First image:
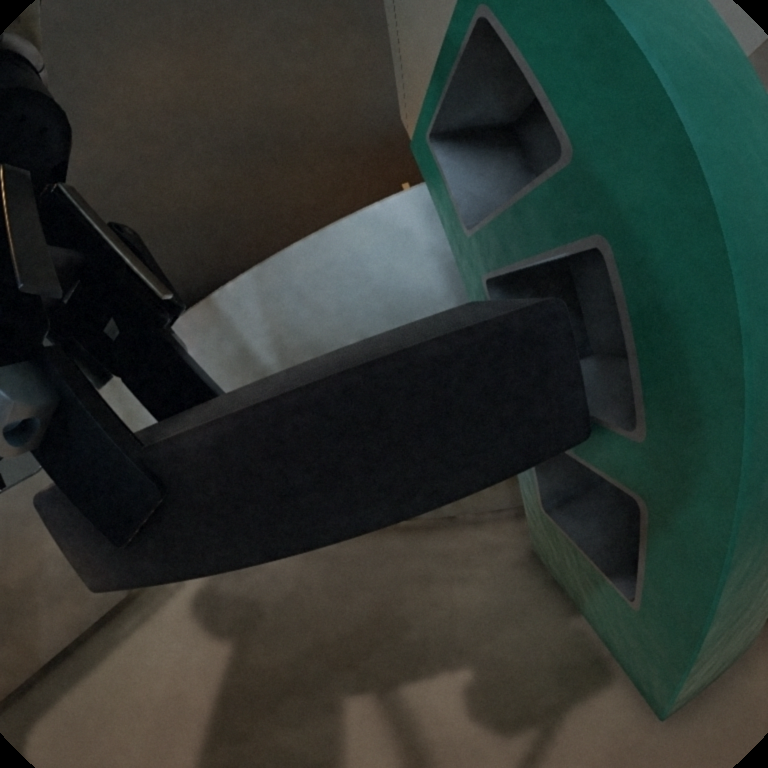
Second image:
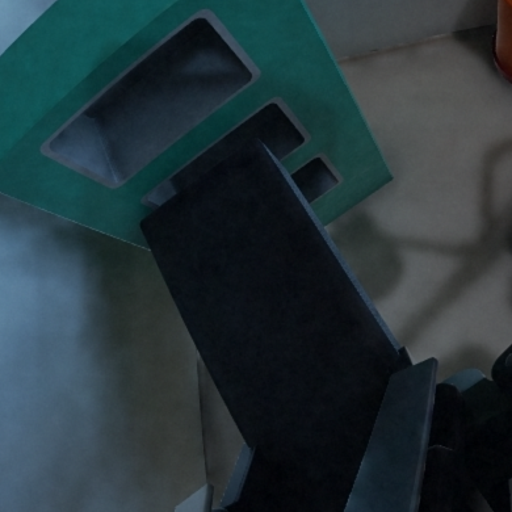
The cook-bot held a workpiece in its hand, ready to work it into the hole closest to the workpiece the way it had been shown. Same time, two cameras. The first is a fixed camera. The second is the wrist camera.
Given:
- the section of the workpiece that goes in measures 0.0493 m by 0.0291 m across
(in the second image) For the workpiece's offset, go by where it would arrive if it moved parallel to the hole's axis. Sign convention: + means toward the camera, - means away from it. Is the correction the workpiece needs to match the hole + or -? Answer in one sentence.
The correction is +.

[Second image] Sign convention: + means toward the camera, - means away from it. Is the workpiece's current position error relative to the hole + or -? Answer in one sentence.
The error is -.

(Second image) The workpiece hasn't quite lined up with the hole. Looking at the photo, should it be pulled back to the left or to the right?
It should be pulled back to the right.

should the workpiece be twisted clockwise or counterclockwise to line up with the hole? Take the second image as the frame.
counterclockwise

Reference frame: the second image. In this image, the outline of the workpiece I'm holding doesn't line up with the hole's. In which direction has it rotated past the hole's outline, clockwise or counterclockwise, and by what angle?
Clockwise, 2.3°.

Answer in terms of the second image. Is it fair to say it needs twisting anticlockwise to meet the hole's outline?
Yes
